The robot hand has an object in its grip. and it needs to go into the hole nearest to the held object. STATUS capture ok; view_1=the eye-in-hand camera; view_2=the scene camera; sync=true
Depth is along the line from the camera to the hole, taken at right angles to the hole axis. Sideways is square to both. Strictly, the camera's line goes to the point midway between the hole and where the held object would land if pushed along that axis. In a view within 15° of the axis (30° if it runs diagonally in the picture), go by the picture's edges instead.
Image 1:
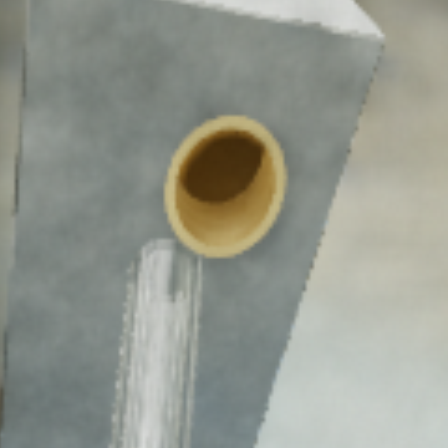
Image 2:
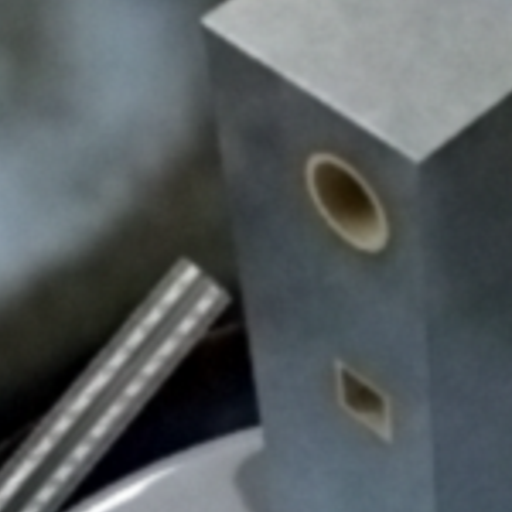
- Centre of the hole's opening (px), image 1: (224, 190)
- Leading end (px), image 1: (166, 271)
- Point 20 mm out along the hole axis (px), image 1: (234, 250)
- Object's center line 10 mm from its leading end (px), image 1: (159, 343)
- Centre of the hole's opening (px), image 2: (346, 202)
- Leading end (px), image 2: (207, 277)
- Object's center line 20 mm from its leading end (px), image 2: (98, 406)
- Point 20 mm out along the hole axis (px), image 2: (226, 293)
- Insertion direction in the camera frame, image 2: [0.72, -0.48, 0.50]
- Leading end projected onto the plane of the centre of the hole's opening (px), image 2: (312, 198)
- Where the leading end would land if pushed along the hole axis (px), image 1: (165, 216)

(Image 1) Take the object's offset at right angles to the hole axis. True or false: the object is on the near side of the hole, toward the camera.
False

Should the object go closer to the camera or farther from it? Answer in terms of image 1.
Closer

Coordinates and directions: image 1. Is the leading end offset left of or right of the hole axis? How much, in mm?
7.2 mm left

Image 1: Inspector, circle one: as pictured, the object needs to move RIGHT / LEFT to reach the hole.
Right

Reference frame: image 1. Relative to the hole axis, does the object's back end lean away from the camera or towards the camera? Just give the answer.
Away

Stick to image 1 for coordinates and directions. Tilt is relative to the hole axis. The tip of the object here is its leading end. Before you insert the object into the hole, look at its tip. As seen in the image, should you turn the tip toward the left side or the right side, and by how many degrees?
The left side, 7 degrees

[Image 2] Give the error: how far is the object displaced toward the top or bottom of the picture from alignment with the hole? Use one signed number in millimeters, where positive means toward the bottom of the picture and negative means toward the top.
-2.9 mm

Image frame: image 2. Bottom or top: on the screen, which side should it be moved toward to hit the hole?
bottom
